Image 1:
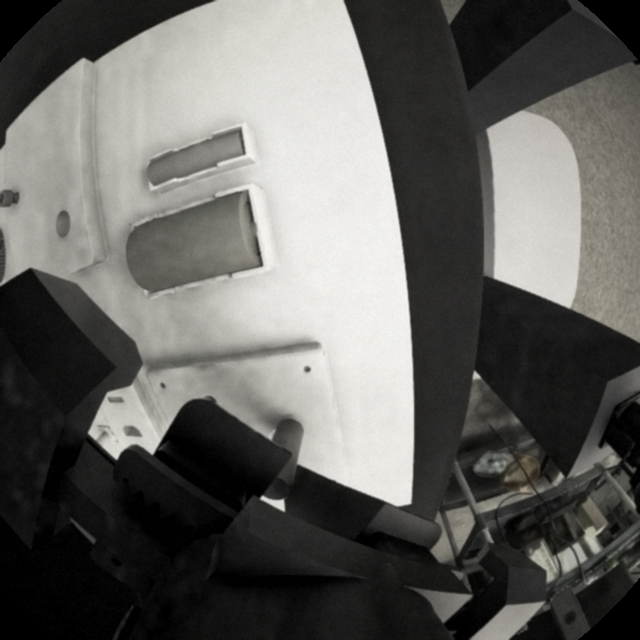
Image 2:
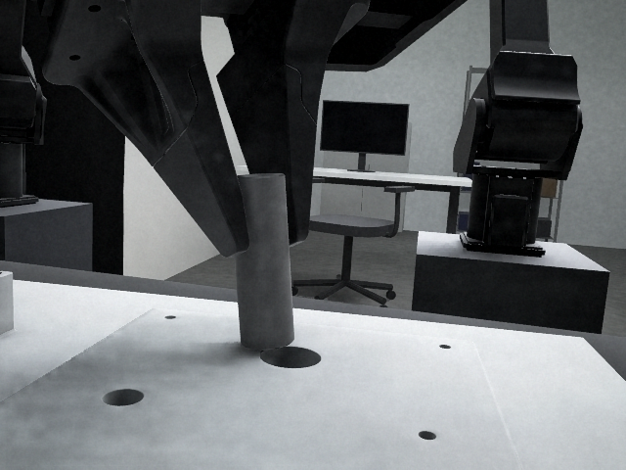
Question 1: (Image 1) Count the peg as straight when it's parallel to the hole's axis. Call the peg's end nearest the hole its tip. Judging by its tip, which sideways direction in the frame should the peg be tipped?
Left

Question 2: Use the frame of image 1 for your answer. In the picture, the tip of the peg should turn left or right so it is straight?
left

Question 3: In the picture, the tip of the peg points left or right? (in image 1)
right

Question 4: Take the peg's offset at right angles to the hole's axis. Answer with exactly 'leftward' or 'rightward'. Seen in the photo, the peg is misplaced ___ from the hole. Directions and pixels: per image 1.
rightward

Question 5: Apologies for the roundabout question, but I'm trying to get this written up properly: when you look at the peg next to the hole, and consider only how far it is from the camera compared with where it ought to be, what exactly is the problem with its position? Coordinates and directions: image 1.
It's too close to the camera

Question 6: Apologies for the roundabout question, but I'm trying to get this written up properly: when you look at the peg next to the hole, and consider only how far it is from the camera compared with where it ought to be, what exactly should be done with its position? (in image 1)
Move it farther from the camera

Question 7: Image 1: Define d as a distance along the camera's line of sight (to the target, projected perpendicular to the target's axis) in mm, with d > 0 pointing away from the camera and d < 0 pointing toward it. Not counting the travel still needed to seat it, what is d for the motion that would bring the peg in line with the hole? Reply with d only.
10.0

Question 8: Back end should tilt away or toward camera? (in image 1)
away

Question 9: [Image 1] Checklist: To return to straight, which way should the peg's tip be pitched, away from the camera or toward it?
The tip should be pitched 5° toward the camera.
